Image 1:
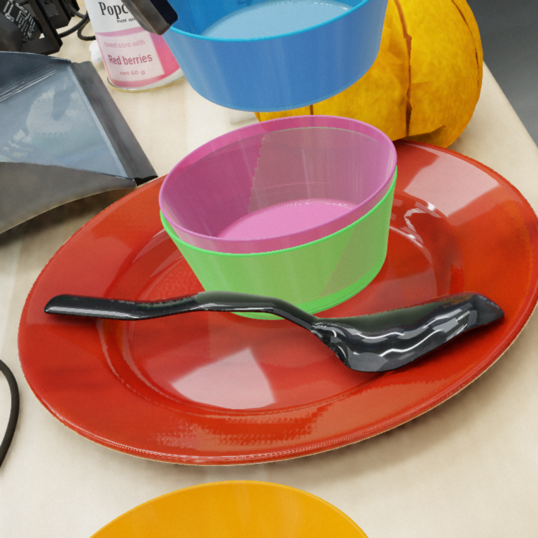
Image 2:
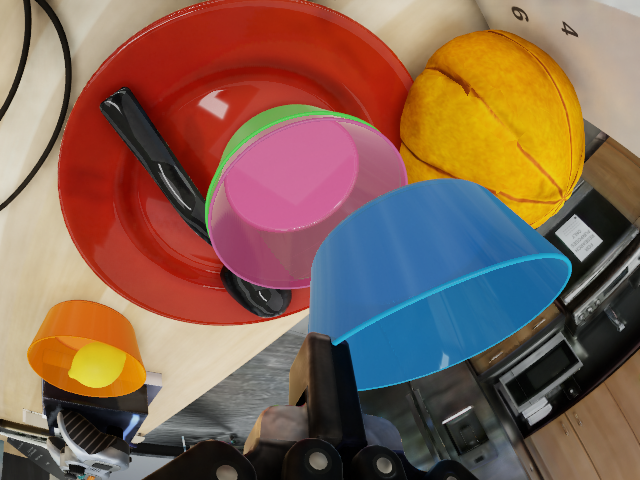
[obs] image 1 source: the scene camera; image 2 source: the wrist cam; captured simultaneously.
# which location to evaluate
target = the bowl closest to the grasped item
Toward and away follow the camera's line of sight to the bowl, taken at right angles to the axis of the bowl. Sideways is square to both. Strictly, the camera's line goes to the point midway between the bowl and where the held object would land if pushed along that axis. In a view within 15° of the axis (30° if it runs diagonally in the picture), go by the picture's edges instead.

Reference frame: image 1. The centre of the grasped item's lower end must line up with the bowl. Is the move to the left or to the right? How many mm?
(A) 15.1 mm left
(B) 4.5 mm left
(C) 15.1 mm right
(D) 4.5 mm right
A
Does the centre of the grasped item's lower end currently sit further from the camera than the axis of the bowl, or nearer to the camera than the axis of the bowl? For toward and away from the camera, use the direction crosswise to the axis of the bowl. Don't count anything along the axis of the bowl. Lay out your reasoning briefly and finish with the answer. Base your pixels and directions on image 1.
Image 1: leading end at (282, 55), bowl at (276, 173)
Image 2: leading end at (408, 251), bowl at (315, 217)
Let g be the gap along the axis, d the offset away from image 1's camera, and s the offset to the right in image 1
s ≈ 15.1 mm
In image 1 it looks 55.5 mm out along the axis: 0.87 g + 0.49 d - 0.01 s = 55.5
In image 2 it looks 32.6 mm across the axis (right is positive): 0.93 d + 0.37 s = 32.6
Solving: g = 47.6 mm, d = 29.0 mm
Answer: further
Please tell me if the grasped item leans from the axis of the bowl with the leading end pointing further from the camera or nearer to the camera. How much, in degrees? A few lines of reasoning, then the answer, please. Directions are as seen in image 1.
If it were straight, the grasped item would be seen about 67° from end-on
It's seen about 57° from end-on
Its tail end leans 67 - 57 = 10° nearer to the camera, so its leading end points further from the camera
Answer: 10° further
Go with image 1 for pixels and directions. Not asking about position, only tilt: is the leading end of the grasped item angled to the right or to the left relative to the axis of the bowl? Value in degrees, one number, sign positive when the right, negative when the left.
-2
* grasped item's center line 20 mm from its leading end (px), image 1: (276, 20)
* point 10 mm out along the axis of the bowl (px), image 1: (272, 156)
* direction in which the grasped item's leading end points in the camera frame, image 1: [0.15, 0.70, 0.69]
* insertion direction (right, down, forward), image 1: [0.20, 0.80, 0.56]
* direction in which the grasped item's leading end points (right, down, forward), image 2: [-0.21, -0.77, 0.61]
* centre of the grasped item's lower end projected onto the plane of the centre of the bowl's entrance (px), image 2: (368, 195)
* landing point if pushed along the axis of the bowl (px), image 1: (299, 139)
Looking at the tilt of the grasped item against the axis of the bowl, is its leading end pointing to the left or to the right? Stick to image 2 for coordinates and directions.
right
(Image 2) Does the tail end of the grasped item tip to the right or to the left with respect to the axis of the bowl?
left
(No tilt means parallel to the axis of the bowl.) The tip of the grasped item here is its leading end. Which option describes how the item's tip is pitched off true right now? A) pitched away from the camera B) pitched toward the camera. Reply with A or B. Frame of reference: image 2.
B
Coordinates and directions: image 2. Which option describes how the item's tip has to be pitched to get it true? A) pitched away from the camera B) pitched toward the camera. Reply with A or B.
A
